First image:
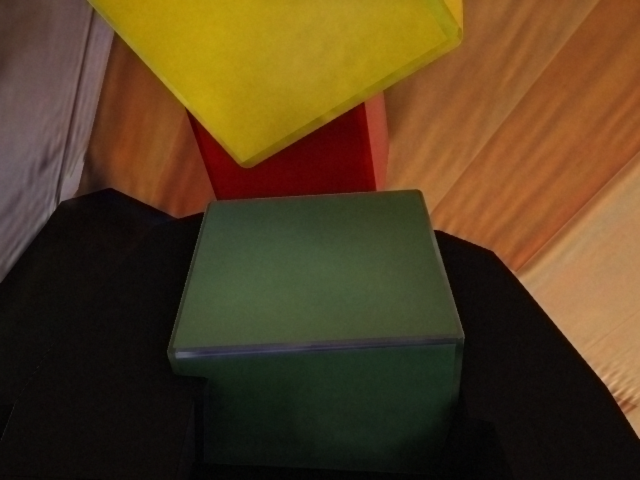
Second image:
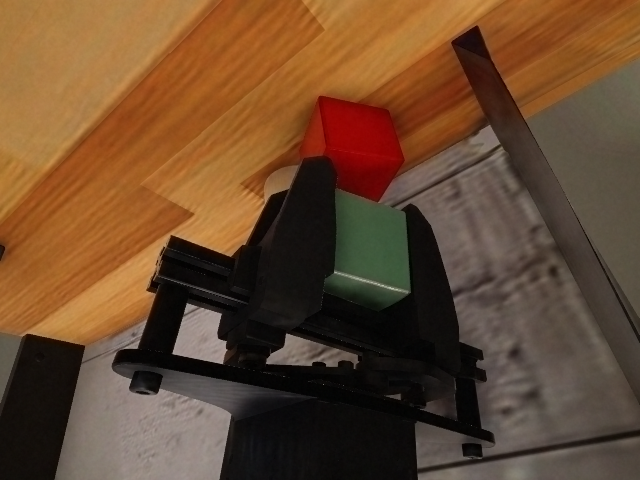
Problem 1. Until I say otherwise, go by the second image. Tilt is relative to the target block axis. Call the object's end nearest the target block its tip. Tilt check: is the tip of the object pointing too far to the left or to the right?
right
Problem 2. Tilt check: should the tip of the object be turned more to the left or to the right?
left
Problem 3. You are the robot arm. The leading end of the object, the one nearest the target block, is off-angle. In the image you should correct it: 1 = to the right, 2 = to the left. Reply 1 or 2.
2
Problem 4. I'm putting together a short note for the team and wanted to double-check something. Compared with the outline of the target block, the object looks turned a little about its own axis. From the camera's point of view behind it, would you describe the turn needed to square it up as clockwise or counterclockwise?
Counterclockwise
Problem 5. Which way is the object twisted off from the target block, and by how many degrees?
Clockwise, 6°
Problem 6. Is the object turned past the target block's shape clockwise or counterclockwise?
clockwise
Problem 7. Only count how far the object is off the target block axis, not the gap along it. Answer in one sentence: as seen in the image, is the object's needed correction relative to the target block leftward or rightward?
Its needed correction is rightward.
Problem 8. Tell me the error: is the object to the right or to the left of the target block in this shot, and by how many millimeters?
To the left, 5.9 millimeters
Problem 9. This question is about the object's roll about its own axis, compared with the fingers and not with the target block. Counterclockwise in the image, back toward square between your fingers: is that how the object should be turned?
No
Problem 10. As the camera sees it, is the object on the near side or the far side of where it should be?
the near side
